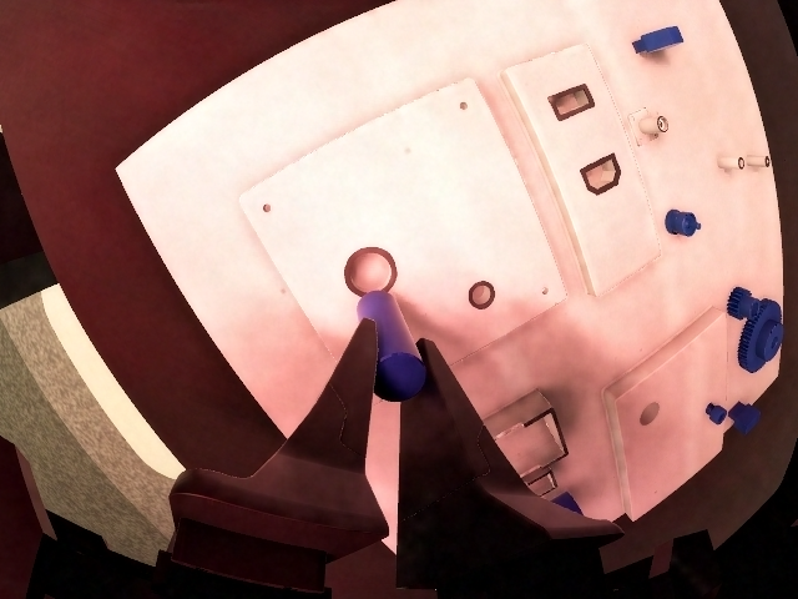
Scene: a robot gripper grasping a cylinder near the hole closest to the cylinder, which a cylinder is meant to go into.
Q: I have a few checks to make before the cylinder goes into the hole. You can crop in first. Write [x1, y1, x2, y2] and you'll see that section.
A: [290, 210, 500, 420]
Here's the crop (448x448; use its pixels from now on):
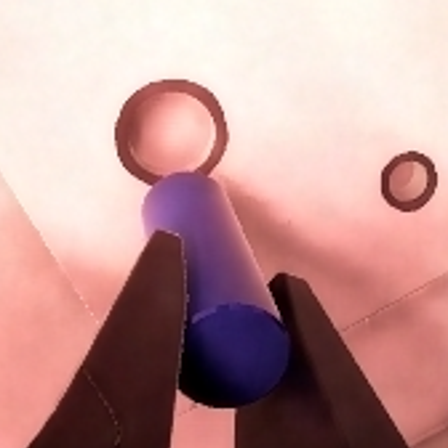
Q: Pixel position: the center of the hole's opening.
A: [171, 135]
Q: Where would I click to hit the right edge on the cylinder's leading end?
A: [229, 209]
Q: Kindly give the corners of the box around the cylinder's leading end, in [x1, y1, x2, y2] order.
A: [141, 170, 229, 251]
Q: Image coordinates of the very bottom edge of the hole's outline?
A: [172, 178]
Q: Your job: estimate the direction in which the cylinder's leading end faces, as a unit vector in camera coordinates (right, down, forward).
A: [-0.17, -0.35, 0.92]
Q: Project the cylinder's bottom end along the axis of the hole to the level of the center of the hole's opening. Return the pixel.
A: [180, 191]
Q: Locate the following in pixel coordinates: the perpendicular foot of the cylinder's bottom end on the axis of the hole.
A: [175, 151]
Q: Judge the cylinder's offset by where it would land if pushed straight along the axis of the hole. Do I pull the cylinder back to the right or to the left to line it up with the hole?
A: left
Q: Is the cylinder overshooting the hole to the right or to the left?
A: right
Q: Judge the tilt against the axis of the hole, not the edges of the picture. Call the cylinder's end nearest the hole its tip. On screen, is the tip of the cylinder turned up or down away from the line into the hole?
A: up
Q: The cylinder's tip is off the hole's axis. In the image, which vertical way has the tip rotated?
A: Up
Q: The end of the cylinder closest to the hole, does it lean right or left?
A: It leans left.
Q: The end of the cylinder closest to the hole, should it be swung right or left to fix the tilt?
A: It should be swung right.
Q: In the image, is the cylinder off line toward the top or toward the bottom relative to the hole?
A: Toward the bottom
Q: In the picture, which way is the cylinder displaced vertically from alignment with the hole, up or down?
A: Down
